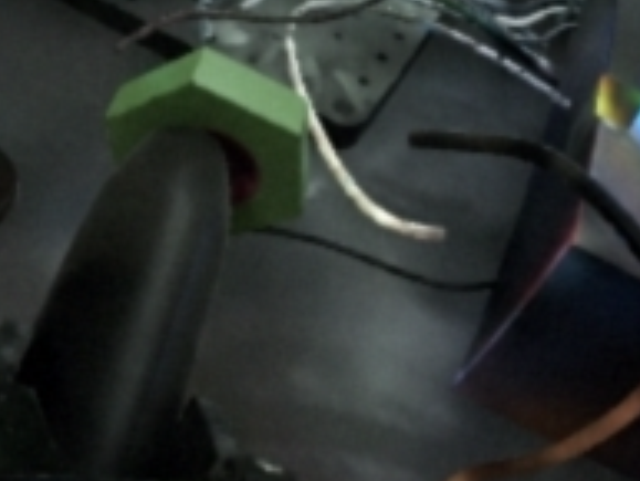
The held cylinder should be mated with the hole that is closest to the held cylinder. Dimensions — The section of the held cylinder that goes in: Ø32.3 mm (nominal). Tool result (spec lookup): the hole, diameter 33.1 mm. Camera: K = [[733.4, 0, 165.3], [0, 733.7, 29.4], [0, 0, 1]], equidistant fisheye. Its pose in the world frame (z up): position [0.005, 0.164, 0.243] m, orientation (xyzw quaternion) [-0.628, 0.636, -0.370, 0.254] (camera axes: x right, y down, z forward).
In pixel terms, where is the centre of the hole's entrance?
[204, 170]
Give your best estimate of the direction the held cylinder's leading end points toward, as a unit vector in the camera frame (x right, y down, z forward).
[0.26, -0.54, 0.80]
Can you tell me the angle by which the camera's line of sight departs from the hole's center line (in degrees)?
47 degrees
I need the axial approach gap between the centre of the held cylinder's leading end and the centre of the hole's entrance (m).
0.0020 m
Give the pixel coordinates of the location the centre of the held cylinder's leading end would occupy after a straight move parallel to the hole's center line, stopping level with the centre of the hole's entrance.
[187, 149]
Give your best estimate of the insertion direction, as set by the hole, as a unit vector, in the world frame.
[0.94, -0.35, 0.00]
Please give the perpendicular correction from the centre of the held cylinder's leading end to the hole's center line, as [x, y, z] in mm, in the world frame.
[-2.3, -6.2, -6.8]
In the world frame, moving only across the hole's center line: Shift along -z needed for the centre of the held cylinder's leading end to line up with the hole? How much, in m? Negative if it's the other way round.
0.0068
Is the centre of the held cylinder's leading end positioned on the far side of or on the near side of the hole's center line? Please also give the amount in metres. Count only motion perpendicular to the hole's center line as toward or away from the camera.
Near side, 0.0063 m
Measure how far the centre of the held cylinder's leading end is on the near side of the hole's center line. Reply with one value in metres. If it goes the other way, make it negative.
0.0063
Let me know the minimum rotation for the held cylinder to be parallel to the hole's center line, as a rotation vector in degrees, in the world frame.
[0, -1, 0]
